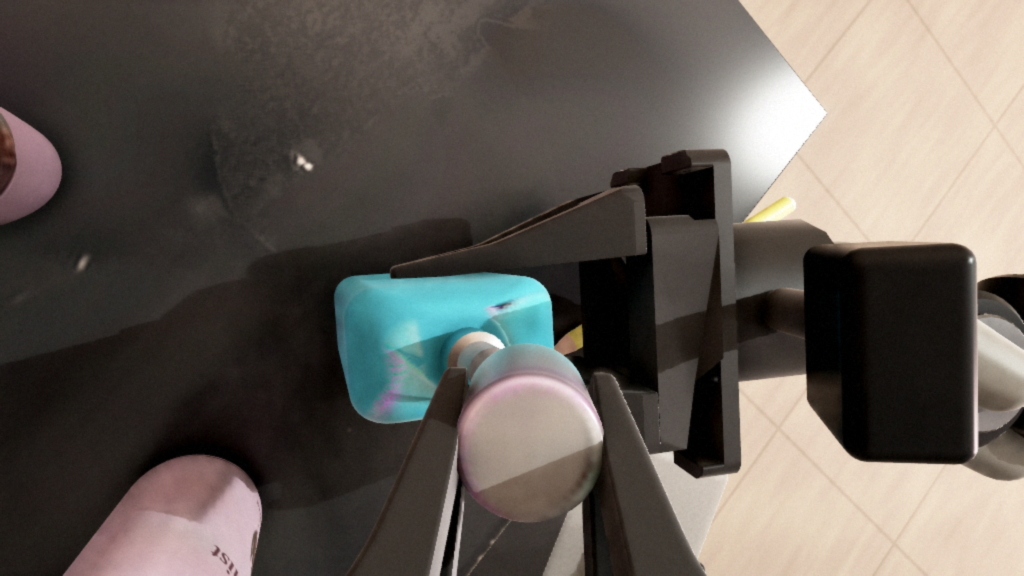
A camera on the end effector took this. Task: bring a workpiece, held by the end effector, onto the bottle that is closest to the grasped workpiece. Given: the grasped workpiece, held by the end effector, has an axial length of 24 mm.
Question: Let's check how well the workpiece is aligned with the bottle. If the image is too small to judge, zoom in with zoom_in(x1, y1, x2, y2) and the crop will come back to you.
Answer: zoom_in(410, 270, 680, 540)
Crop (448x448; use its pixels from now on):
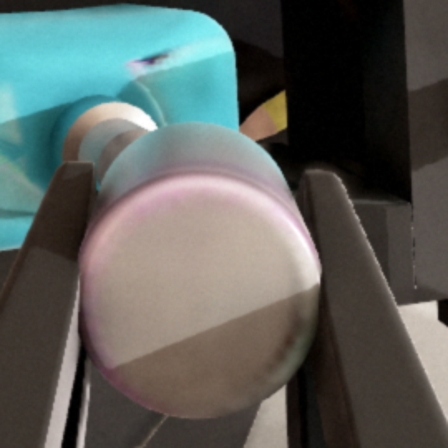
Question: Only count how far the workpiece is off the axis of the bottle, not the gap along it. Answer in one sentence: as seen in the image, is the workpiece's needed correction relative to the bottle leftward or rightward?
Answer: Its needed correction is leftward.
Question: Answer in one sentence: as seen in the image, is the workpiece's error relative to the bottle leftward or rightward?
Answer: Its error is rightward.
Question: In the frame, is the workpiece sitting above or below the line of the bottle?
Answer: Below
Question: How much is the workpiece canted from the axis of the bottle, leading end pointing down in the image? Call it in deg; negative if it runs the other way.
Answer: -1.7
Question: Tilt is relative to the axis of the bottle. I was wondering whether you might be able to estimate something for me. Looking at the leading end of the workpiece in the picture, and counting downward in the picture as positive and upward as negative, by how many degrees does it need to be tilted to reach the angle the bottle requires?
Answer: +1.7°
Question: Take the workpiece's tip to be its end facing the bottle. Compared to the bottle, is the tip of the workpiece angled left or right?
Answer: Right.
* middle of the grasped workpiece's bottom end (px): (193,220)
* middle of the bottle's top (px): (136,169)
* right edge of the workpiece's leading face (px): (294,221)
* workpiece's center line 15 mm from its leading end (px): (196,265)
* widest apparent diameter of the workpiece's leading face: 200 px
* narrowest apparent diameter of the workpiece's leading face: 194 px
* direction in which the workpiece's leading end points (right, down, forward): [0.01, -0.09, 1.00]
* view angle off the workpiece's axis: 15.6°
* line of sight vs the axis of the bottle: 19.3°
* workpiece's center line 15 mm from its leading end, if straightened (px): (247,258)
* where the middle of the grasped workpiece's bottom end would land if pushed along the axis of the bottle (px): (142,184)
